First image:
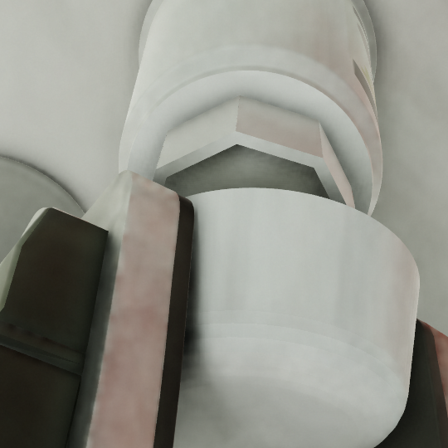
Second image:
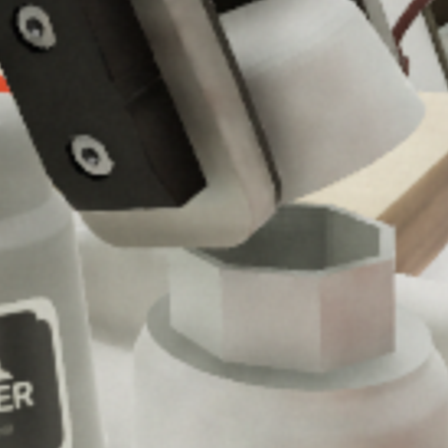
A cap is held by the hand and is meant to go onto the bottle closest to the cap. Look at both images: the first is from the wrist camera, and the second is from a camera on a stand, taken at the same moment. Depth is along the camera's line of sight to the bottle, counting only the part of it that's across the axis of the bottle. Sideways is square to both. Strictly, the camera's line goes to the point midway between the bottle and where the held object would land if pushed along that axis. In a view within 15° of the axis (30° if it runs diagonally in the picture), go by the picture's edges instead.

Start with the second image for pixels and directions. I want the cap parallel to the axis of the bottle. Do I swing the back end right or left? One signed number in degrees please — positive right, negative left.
23

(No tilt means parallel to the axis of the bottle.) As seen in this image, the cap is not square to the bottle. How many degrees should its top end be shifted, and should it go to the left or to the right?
23 degrees, to the right

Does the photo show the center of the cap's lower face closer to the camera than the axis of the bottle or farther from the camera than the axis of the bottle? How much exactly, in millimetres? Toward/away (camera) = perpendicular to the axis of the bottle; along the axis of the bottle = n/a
Closer, 2.4 mm

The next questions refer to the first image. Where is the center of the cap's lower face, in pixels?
[265, 287]

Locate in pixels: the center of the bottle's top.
[245, 236]

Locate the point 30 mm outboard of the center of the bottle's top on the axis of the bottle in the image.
[234, 412]

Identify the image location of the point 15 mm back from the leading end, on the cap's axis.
[254, 417]

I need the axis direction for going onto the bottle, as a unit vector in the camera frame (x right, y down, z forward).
[0.04, -0.55, 0.84]

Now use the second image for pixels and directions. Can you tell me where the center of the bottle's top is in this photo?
[279, 234]

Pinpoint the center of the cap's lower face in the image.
[280, 155]

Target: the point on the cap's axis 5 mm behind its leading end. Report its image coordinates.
[261, 118]

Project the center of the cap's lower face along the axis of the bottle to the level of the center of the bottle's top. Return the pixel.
[282, 241]

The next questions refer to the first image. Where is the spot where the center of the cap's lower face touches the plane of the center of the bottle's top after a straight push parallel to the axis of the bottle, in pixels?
[266, 237]

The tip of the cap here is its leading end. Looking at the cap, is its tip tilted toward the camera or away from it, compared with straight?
toward

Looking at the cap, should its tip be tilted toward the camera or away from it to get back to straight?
away
